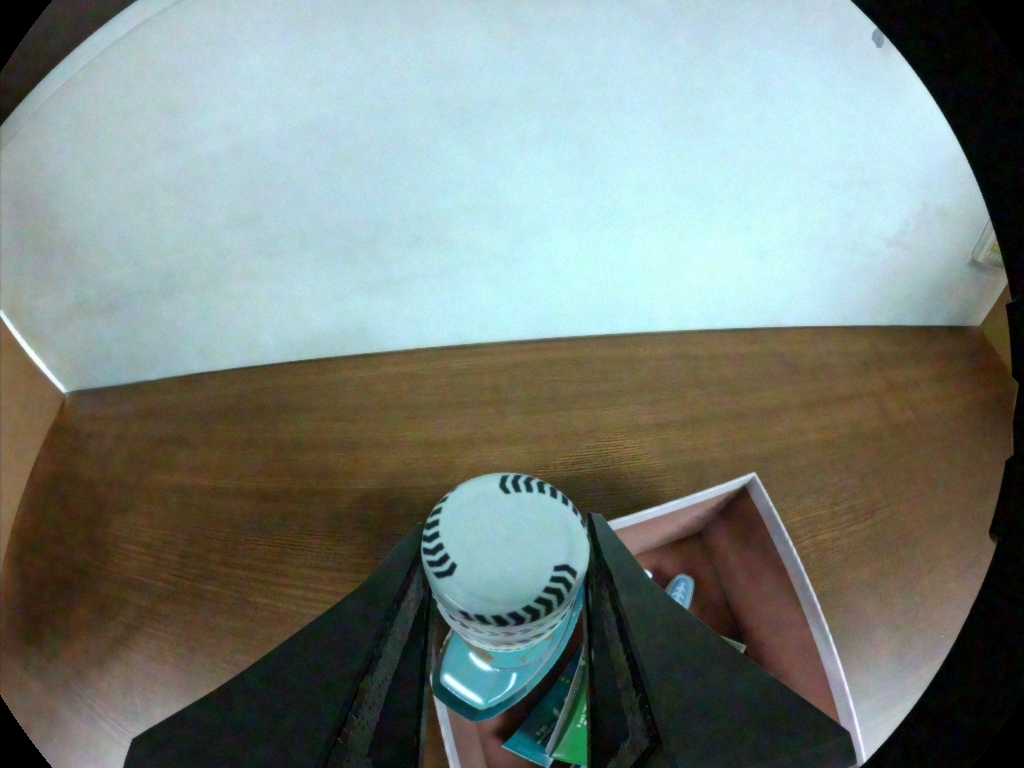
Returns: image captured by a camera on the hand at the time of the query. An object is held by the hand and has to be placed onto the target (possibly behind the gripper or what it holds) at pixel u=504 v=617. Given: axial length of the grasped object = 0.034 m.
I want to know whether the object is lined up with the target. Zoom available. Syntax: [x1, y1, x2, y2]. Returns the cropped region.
[390, 460, 630, 700]
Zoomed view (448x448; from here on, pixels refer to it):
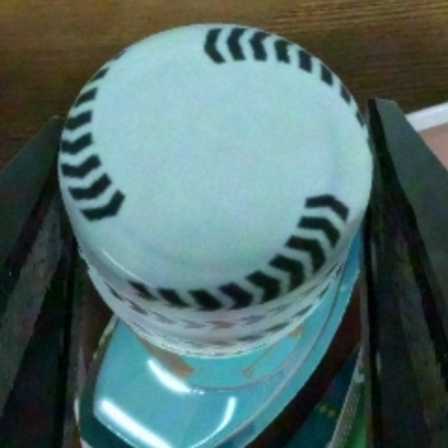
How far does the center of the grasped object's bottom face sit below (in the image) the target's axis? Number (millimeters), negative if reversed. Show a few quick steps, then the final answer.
Lower end at (212, 243), target at (213, 293)
Gap along the axis ≈ 5.9 mm
Pushed straight on, it lands at (214, 250)
Its miss has a component of 43.4 px toward the top of the picture
Scale that way ≈ 6.75 px/mm
Offset = 43.4 / 6.75 = 6.4 mm
Answer: -6.4
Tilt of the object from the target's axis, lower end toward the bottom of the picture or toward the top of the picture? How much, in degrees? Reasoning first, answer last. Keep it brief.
Lower end at (212, 243)
30 mm back along its center line: (215, 164)
If it were straight, that would be at (193, 192)
The difference has a component of 27.8 px toward the top of the picture
At about 9.45 px/mm, that's 27.8 / 9.45 = 2.9 mm
Its upper end leans asin(2.9 / 30) = 6° that way, so its lower end points toward the bottom of the picture
Answer: down, 6 deg
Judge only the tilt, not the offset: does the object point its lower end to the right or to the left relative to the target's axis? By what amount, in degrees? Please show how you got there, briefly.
Lower end at (212, 243)
30 mm back along its center line: (215, 164)
If it were straight, that would be at (193, 192)
The difference has a component of 20.9 px to the right
At about 10.04 px/mm, that's 20.9 / 10.04 = 2.1 mm
Its upper end leans asin(2.1 / 30) = 4° that way, so its lower end points to the left
Answer: left, 4 deg
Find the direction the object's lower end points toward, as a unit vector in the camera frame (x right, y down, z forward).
[-0.03, 0.70, 0.72]
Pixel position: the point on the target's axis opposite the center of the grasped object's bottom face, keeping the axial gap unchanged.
(211, 289)
